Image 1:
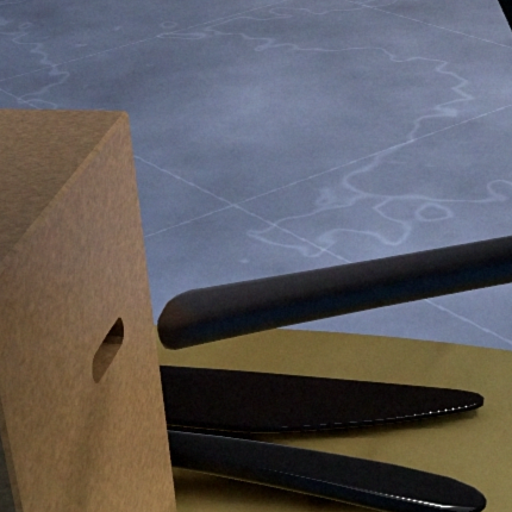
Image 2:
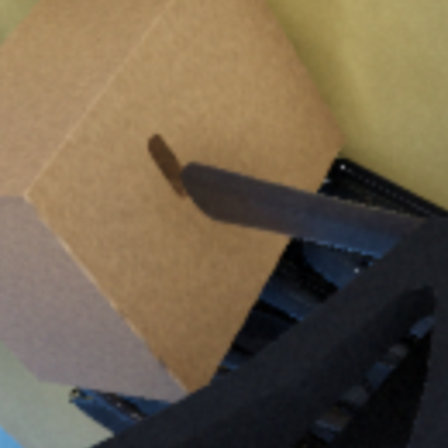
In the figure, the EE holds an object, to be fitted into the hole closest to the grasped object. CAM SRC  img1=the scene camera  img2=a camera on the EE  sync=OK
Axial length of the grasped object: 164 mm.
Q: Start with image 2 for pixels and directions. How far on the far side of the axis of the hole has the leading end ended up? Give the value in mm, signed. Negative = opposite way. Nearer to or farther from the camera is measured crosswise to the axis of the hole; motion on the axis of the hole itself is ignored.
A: -3
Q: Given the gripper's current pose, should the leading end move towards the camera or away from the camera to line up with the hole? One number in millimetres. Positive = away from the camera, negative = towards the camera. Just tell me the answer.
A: 3
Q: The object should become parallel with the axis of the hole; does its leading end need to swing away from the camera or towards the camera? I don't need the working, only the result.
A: Towards
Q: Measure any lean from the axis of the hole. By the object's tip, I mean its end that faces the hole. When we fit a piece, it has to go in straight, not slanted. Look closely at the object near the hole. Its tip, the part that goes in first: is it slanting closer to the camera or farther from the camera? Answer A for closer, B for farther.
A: B
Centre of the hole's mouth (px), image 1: (108, 349)
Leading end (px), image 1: (166, 322)
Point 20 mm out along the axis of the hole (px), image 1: (241, 357)
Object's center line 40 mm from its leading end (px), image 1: (443, 272)
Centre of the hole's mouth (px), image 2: (170, 166)
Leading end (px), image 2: (197, 190)
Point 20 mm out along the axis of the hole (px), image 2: (252, 163)
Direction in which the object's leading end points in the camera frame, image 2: [-0.65, -0.06, 0.76]
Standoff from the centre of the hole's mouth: 10 mm
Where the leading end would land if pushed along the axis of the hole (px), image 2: (158, 190)
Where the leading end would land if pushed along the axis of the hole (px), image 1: (102, 319)
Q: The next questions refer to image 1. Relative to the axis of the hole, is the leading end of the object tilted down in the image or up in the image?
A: Down
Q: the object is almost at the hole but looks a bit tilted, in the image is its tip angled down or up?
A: its tip is angled down.
